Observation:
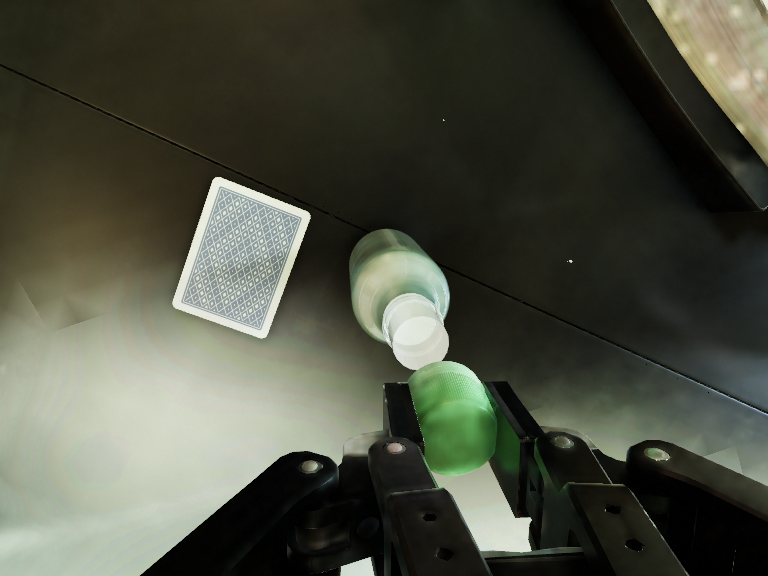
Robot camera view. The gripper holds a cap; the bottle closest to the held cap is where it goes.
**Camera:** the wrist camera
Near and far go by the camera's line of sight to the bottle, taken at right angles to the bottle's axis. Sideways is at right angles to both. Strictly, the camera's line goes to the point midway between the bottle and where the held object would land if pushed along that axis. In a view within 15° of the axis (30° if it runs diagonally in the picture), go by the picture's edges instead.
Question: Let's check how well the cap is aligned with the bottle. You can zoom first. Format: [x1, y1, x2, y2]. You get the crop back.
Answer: [360, 280, 550, 470]
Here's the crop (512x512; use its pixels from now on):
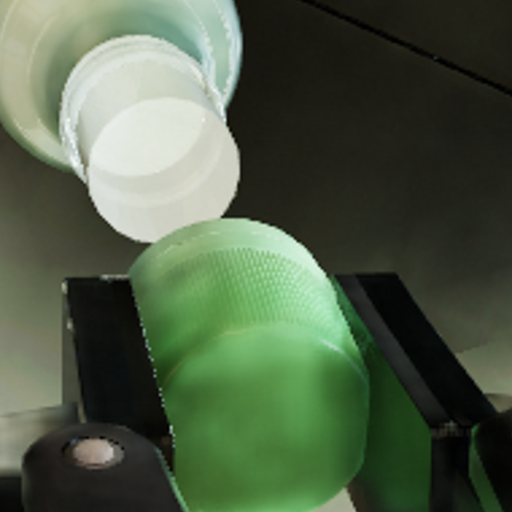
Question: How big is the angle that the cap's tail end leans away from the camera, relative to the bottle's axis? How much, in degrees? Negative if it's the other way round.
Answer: 6.6
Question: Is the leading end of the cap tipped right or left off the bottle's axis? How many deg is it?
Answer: right, 2.9°
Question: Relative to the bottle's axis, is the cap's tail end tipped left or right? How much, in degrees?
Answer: left, 2.9°
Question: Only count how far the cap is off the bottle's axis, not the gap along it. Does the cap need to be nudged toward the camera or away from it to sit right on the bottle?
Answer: Toward it
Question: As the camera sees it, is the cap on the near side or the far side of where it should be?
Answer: the far side
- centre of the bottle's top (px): (163, 171)
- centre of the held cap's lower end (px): (220, 314)
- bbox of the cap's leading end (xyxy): [113, 217, 327, 406]
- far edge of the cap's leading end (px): (257, 398)
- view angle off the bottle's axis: 20.2°
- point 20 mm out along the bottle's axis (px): (185, 223)
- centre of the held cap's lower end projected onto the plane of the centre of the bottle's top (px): (177, 214)
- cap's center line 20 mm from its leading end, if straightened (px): (254, 394)
